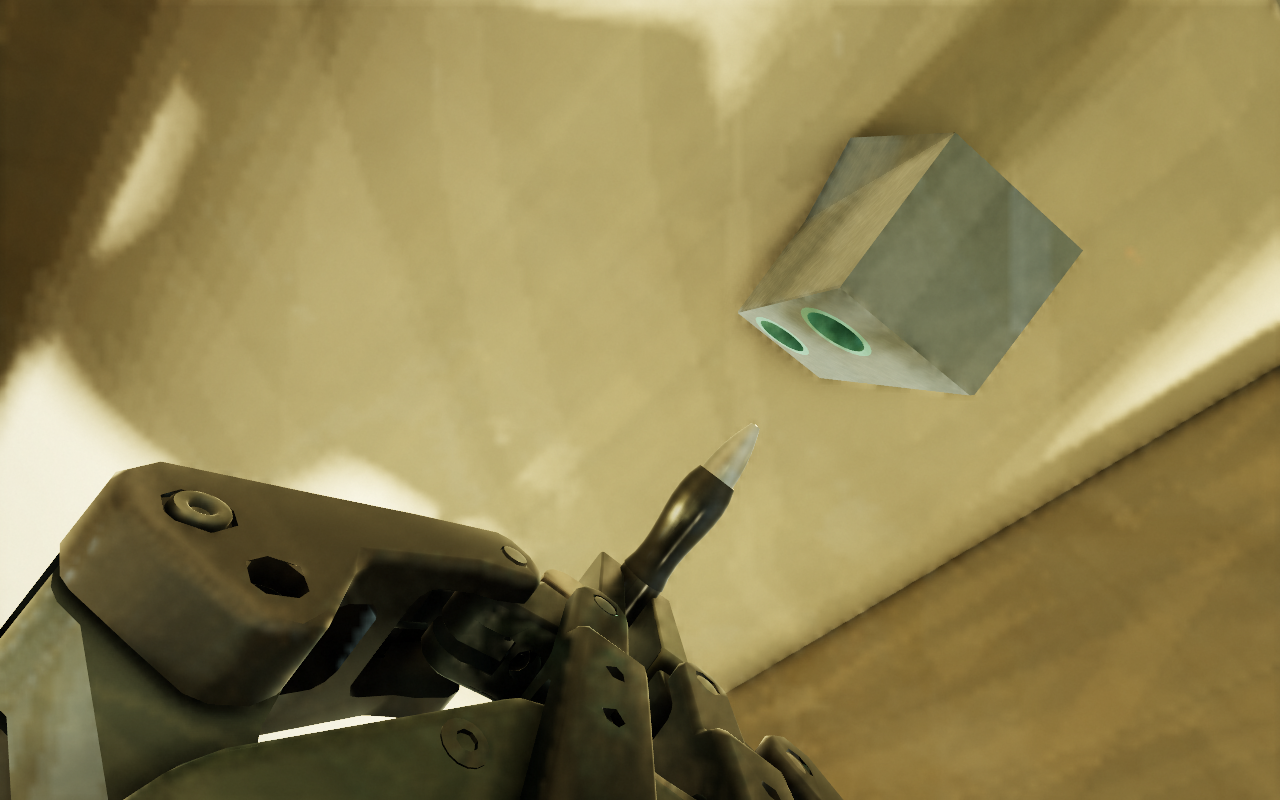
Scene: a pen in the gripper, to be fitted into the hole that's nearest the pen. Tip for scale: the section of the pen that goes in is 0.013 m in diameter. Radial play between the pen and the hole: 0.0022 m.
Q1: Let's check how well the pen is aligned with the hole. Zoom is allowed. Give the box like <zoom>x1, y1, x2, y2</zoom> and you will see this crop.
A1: <zoom>520, 170, 960, 610</zoom>
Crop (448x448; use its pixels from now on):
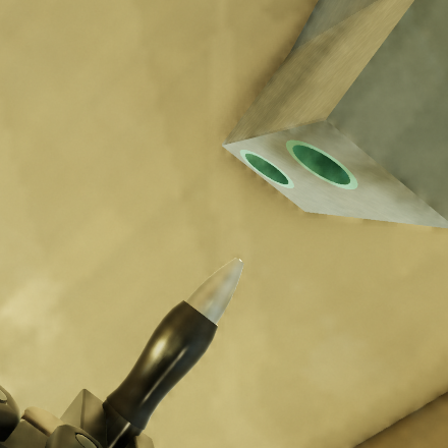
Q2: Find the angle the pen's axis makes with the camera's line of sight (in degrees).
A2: 83°
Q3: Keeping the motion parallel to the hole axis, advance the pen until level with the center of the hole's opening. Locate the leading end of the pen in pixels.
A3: x=318, y=155
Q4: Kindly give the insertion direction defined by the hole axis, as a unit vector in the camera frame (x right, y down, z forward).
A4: [0.60, -0.80, -0.01]
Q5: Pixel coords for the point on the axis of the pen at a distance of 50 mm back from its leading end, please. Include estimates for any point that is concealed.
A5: x=121, y=418
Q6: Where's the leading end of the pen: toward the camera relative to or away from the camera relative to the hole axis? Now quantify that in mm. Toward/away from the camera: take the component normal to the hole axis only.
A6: Toward, 6.2 mm
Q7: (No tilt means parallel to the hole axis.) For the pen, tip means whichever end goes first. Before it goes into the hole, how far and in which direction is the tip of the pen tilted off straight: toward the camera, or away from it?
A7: 3° away from the camera
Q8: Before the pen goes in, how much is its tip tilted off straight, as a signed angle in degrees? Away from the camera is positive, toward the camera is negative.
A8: +3°
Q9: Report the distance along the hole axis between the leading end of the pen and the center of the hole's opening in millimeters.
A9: 33.1 mm
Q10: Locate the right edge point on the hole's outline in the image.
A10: x=349, y=183
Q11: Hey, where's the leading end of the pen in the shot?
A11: x=240, y=259
